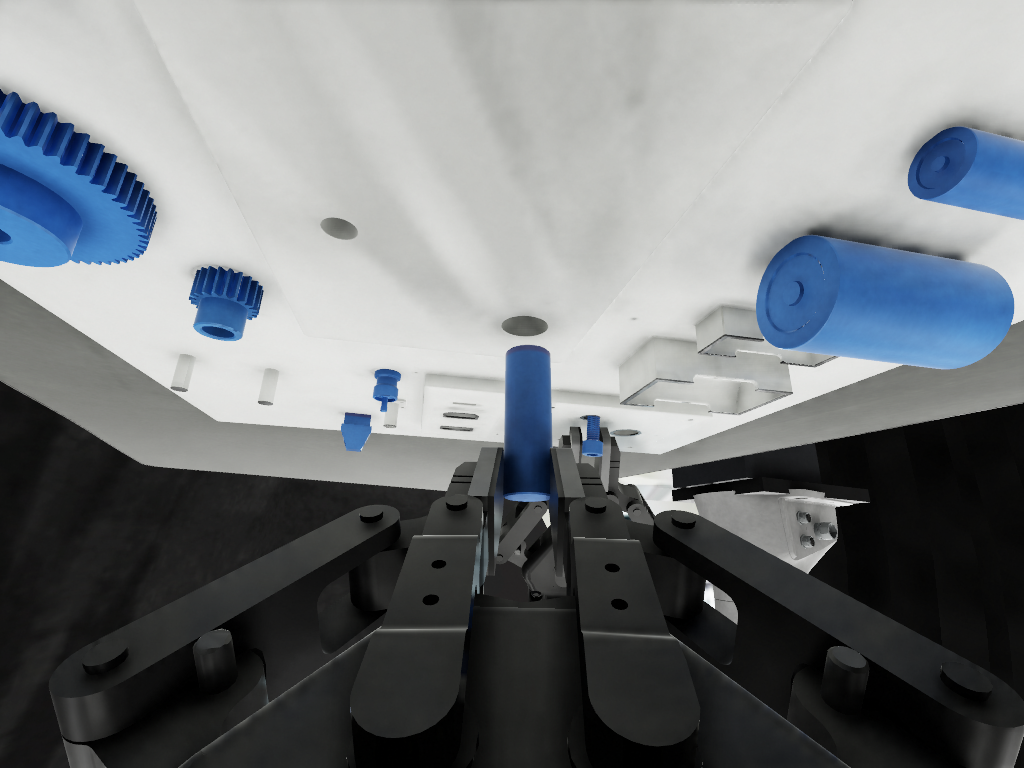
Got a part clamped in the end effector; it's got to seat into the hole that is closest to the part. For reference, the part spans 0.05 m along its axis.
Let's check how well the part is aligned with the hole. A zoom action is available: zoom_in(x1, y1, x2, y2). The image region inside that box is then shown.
zoom_in(370, 240, 660, 530)
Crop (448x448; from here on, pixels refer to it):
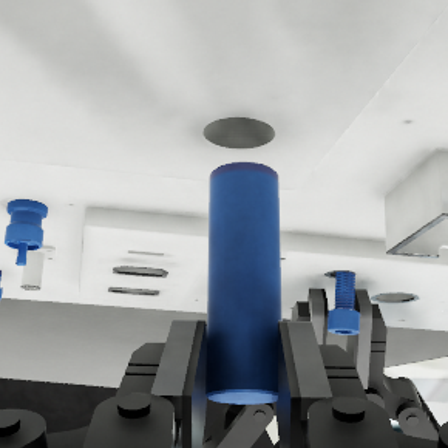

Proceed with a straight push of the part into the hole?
No. Tilt the part's back end 3° to the far side, pivoting on its leading end. Shift the part 1.4 mm left. Then push it straight in.
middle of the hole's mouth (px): [239, 134]
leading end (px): [244, 176]
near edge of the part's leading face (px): [244, 160]
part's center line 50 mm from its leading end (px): [243, 397]
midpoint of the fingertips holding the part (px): [241, 379]
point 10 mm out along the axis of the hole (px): [238, 173]
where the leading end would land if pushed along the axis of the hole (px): [245, 133]
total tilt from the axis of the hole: 3°
